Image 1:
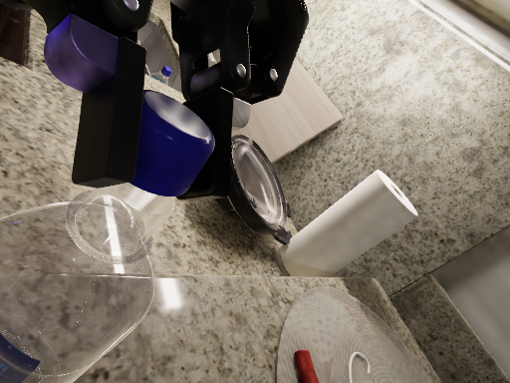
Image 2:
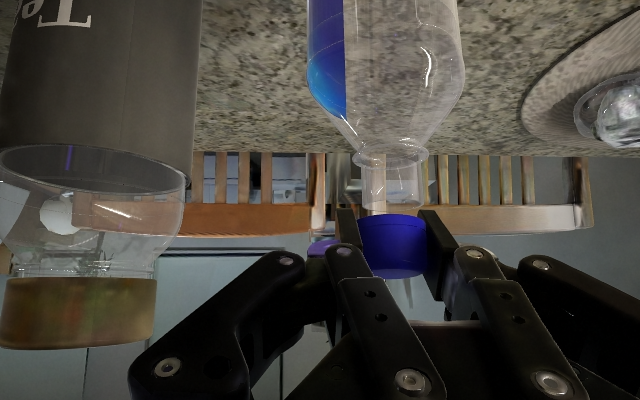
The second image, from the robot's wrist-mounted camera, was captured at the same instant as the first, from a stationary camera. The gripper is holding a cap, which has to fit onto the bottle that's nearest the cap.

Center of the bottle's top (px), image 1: [143, 188]
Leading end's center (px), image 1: [147, 164]
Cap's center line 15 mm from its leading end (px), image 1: [170, 127]
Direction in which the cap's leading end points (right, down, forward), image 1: [-0.59, 0.72, 0.37]
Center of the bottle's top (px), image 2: [392, 205]
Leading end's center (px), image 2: [387, 225]
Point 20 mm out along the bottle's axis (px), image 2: [395, 253]
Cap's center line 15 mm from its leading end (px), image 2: [389, 261]
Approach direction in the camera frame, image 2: [-0.01, -0.97, 0.23]
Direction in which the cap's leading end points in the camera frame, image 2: [0.02, -0.93, 0.36]
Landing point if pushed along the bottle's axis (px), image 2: [386, 204]
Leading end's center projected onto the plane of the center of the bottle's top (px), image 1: [133, 182]
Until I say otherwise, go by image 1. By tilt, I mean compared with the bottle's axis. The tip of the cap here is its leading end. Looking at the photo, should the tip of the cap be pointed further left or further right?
It should be pointed further left.
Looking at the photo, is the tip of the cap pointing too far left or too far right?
It's pointing too far right.
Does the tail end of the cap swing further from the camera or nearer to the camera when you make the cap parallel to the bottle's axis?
Nearer
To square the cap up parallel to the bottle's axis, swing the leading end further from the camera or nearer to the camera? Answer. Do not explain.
Further
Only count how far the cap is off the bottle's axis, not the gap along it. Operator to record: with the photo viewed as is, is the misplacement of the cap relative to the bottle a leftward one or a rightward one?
Leftward
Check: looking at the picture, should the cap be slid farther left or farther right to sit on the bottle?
Farther right
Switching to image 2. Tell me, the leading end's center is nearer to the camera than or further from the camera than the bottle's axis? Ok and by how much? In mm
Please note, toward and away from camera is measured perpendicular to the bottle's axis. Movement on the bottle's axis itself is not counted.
Nearer, 2.8 mm
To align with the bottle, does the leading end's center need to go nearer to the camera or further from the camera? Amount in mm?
Further, 2.8 mm
